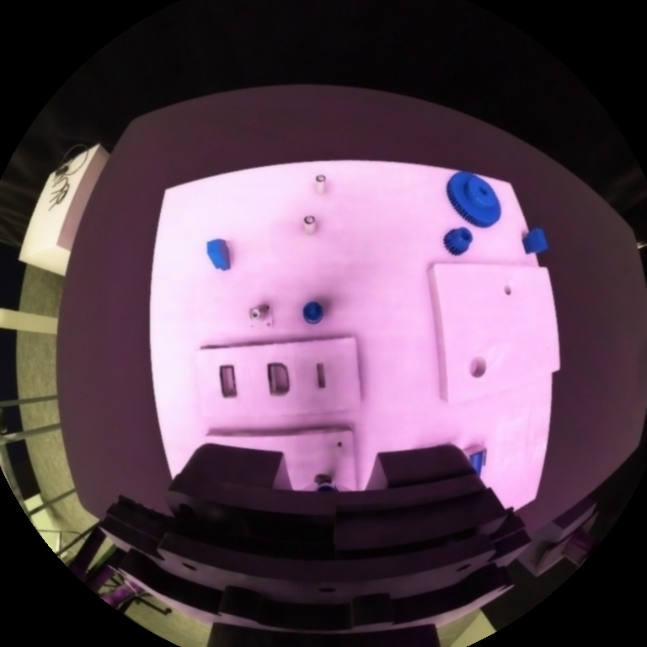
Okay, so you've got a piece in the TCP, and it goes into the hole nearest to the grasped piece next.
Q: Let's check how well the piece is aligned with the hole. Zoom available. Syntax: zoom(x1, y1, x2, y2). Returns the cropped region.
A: zoom(280, 430, 380, 530)
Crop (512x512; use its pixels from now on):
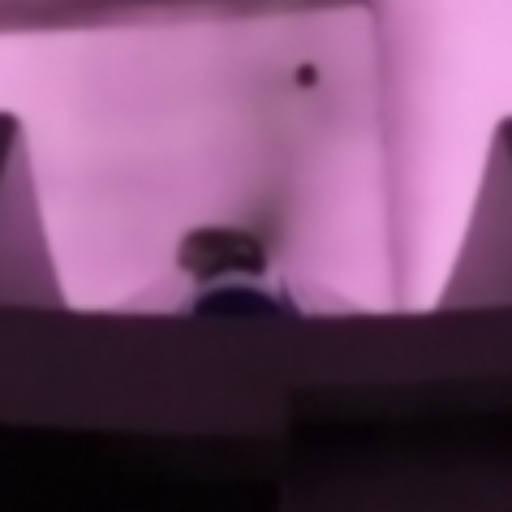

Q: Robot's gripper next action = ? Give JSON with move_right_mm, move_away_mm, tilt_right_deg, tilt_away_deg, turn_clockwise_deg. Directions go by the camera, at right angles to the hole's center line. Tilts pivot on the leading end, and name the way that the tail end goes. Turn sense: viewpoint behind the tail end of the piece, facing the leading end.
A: {"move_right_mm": -1.9, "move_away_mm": -0.3, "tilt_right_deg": 1, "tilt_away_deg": 17, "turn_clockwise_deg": 0}

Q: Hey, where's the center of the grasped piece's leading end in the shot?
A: (235, 277)

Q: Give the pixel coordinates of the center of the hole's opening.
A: (221, 262)

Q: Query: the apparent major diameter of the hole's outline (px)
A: 61 px

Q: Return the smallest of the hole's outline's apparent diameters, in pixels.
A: 48 px

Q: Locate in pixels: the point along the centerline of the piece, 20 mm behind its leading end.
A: (236, 315)

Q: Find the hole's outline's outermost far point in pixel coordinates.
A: (223, 286)

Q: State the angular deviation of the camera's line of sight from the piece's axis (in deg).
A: 14.9 deg

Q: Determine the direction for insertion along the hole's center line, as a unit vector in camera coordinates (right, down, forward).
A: [-0.03, 0.10, 0.99]

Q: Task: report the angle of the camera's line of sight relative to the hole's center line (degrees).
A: 31.3 deg

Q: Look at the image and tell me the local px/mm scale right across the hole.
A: 7.0

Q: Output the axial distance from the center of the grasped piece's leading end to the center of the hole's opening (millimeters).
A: 4.2 mm

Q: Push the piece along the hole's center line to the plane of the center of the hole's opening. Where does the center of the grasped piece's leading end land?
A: (234, 263)

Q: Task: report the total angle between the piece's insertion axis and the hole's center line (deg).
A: 17.1 deg
